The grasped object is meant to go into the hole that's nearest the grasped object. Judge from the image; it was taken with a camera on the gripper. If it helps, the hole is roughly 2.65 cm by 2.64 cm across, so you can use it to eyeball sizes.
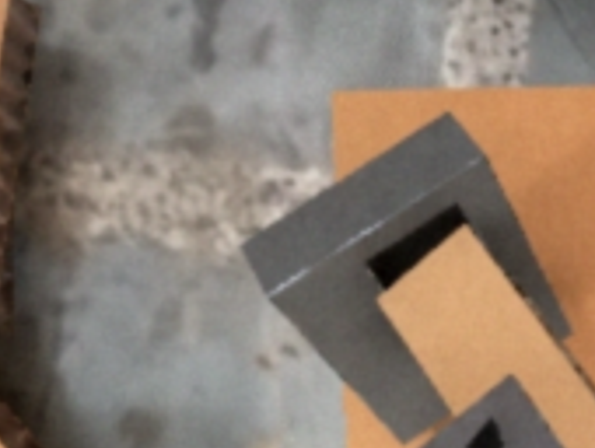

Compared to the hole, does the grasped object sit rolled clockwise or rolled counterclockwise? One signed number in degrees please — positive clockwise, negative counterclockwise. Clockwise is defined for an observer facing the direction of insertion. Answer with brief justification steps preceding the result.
Across its leading end, its midline runs from [406, 323] to [491, 251]
Matched to the hole, that would run from [402, 318] to [494, 256]
So it's rolled about 10° counterclockwise
Answer: -10

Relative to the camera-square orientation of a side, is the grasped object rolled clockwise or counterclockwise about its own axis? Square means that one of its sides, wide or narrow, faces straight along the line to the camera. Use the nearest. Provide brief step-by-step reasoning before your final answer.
Across its leading end, its midline runs from [406, 323] to [491, 251]
Square to the camera, that would run from [403, 319] to [493, 255]
So it's rolled about 8° counterclockwise
Answer: counterclockwise

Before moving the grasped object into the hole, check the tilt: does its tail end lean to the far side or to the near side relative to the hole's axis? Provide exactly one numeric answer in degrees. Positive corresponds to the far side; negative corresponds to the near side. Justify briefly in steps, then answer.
If it were straight, the grasped object would be seen about 41° from end-on
It's seen about 53° from end-on
Its tail end leans 53 - 41 = 12° to the far side, so its leading end points to the near side
Answer: 12

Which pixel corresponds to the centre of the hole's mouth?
[438, 272]

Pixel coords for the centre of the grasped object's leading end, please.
[448, 287]

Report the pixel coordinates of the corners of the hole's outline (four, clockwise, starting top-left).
[361, 263], [462, 199], [507, 280], [417, 338]

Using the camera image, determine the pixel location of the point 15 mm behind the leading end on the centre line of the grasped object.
[481, 333]

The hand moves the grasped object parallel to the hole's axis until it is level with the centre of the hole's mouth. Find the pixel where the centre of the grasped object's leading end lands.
[438, 273]
